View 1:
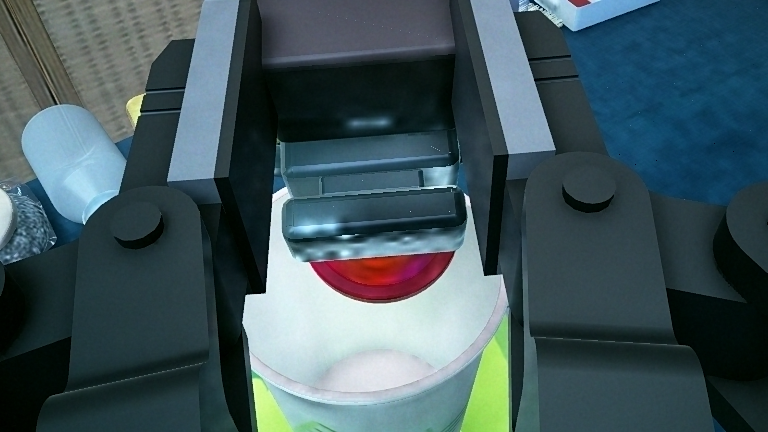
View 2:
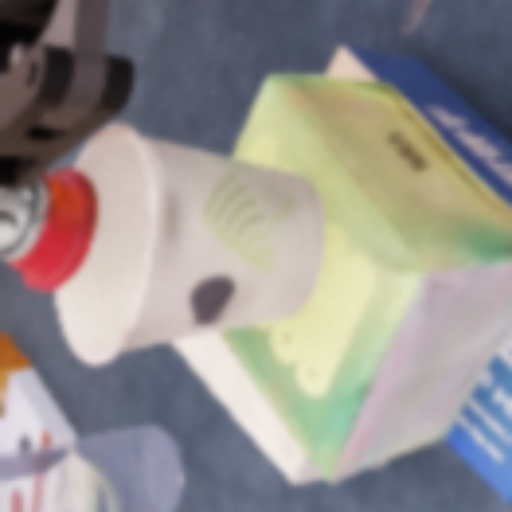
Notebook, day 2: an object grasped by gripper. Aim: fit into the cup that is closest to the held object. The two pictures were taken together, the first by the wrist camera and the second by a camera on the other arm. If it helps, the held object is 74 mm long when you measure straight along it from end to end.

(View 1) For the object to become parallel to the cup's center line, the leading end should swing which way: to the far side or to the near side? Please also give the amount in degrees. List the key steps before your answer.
Leading end at (380, 230)
50 mm back along its center line: (367, 125)
If it were straight, that would be at (360, 56)
The difference has a component of 57.3 px to the near side
At about 3.48 px/mm, that's 57.3 / 3.48 = 16.5 mm
Its rear end leans asin(16.5 / 50) = 19° that way, so its leading end points to the far side
Final answer: near side, 19°
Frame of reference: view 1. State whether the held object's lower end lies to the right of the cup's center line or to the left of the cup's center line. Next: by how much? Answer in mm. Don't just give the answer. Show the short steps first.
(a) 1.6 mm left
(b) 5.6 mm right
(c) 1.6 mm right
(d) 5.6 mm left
Leading end at (380, 230), cup at (362, 268)
Gap along the axis ≈ 13.5 mm
Pushed straight in, it lands at (384, 265)
Its miss has a component of 22.5 px right
Scale that way ≈ 3.99 px/mm
Offset = 22.5 / 3.99 = 5.6 mm
Final answer: b
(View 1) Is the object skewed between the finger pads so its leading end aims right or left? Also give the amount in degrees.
0°
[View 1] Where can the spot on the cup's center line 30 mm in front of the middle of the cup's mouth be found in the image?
(349, 185)
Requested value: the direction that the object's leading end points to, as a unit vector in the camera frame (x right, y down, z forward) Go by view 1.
[0.04, 0.38, 0.92]
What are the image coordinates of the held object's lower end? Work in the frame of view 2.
(63, 231)
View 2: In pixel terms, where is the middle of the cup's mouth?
(100, 244)
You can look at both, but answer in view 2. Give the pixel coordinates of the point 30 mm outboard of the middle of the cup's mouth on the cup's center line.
(25, 246)
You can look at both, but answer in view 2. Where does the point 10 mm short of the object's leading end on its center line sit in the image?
(43, 224)
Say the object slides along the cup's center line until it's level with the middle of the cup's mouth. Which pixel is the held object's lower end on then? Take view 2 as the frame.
(96, 230)
